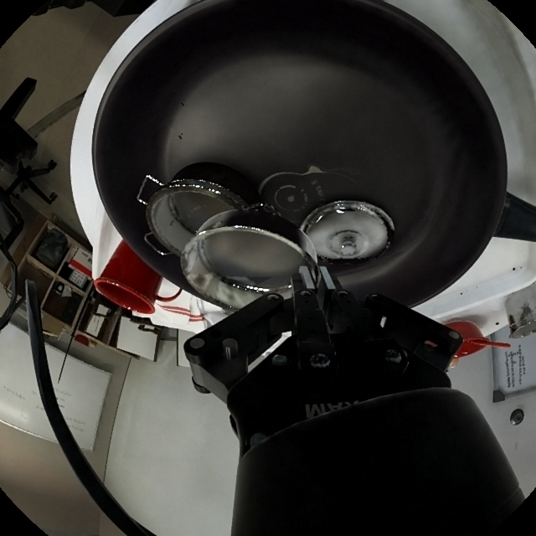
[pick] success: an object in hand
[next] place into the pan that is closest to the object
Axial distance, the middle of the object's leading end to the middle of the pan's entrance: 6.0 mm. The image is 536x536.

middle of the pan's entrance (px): (287, 244)
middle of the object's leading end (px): (255, 255)
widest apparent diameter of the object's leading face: 116 px
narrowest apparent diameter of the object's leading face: 78 px
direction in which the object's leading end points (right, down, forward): [0.14, -0.77, 0.63]
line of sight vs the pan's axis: 51°
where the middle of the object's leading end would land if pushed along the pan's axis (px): (256, 249)
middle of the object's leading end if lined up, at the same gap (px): (286, 250)
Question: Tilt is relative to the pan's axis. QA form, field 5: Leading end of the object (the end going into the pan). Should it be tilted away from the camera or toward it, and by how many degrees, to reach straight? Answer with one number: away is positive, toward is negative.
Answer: -6°
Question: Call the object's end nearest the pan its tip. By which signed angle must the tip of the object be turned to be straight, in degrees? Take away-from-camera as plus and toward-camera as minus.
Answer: -6°
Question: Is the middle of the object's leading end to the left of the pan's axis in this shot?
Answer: yes
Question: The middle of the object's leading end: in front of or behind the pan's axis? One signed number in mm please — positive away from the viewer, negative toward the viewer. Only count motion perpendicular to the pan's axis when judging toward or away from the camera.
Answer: +12.9
